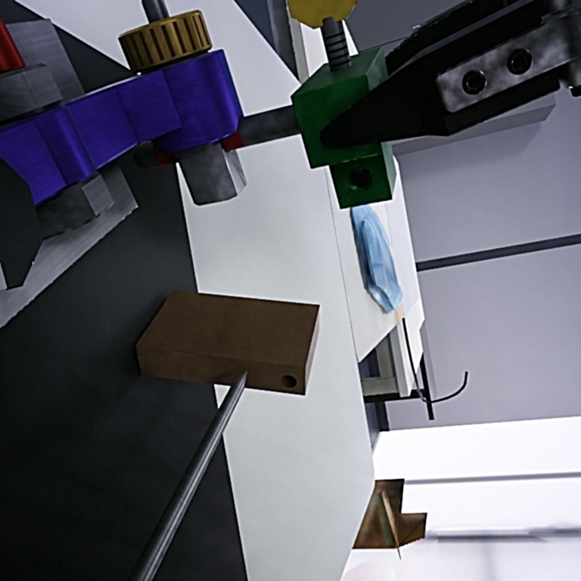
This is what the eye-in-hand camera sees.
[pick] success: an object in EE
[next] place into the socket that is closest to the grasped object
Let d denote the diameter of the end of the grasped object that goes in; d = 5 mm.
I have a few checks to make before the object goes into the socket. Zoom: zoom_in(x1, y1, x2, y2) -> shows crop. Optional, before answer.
zoom_in(160, 300, 320, 460)
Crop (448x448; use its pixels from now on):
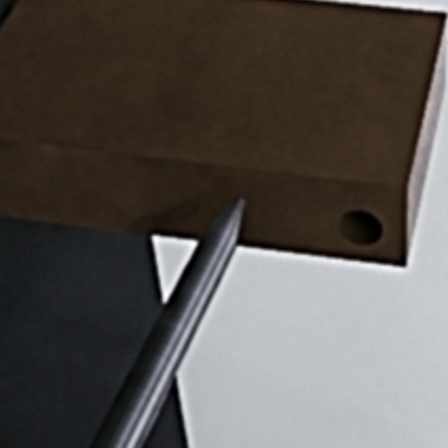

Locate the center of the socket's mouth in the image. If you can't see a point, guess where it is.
(360, 228)

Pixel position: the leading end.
(240, 200)

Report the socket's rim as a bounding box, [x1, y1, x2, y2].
[337, 210, 382, 245]

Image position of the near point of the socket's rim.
(365, 211)

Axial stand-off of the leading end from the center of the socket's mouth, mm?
7.8 mm

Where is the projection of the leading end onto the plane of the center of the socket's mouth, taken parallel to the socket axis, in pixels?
(253, 164)

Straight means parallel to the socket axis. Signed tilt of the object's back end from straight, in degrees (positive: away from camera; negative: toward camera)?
-10°

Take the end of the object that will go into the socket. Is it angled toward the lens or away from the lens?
Away from the lens

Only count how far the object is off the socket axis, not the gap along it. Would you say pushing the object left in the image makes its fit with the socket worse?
Yes

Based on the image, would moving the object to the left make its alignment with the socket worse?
Yes

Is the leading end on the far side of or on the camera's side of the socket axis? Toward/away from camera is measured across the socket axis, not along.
Camera's side

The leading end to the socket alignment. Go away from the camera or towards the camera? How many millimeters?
5.5 mm away
